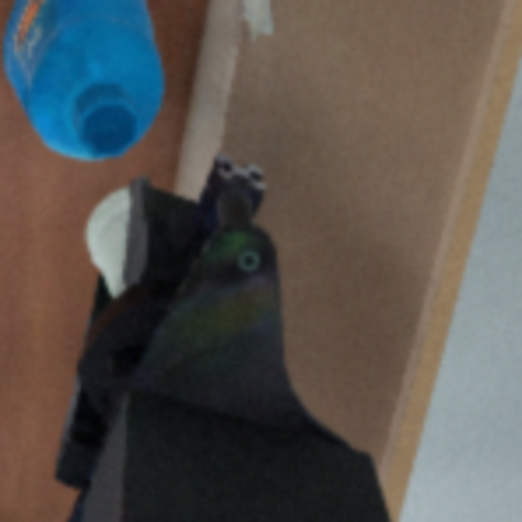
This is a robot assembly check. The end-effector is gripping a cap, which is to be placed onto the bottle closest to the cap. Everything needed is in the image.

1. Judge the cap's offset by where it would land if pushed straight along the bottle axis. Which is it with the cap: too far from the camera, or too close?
Too far from the camera, 13.4 mm.
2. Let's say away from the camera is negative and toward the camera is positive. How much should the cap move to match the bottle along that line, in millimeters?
+13.4 mm
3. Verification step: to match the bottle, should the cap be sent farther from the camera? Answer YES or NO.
NO
